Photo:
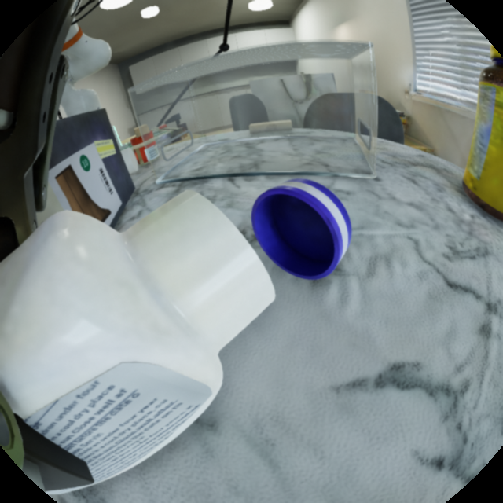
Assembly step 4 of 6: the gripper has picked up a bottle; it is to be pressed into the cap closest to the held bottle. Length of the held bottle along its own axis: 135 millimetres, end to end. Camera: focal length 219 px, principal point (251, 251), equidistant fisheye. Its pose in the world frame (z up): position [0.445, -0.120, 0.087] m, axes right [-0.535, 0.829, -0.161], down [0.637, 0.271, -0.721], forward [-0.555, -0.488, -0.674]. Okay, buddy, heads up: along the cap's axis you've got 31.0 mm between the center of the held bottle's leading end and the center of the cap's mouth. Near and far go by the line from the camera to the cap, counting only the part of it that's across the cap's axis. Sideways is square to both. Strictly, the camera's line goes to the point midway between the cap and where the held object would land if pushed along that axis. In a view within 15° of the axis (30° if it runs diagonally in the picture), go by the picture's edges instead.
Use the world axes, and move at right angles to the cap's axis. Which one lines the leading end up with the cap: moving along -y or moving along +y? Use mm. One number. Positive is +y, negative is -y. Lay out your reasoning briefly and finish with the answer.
Move toward the bottom of the picture ≈ 10.5 mm, along [0.14, 0.75, -0.65]
Move to the far side ≈ 12.3 mm, along [-0.02, -0.65, -0.76]
y: 10.5 × 0.75 + 12.3 × -0.65 = -0.1 mm
So: -0.1

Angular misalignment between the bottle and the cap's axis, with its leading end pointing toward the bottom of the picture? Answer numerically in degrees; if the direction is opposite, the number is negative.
0

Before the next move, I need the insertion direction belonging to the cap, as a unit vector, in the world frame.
[-0.99, 0.13, -0.08]

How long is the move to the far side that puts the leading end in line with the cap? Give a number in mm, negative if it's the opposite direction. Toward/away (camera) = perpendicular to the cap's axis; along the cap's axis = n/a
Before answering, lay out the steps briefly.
Leading end at (225, 248), cap at (291, 237)
Gap along the axis ≈ 31.0 mm
Pushed straight in, it lands at (291, 199)
Its miss has a component of 24.7 px to the near side
Scale that way ≈ 2.0 px/mm
Offset = 24.7 / 2.0 = 12.4 mm
So: +12.4

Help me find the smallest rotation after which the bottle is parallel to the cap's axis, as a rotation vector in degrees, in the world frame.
[-2, -11, 9]

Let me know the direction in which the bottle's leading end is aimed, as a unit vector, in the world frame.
[-0.95, 0.28, 0.12]

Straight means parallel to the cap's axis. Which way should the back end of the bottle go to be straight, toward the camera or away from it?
Toward the camera, by 15°.

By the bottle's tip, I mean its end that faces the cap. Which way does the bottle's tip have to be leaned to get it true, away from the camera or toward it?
Away

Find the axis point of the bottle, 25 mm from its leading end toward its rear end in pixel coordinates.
(148, 312)

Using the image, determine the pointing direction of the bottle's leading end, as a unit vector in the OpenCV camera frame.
[0.73, -0.62, 0.31]

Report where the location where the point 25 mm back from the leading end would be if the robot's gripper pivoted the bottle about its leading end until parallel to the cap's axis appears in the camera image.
(144, 311)

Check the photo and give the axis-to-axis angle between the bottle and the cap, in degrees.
15
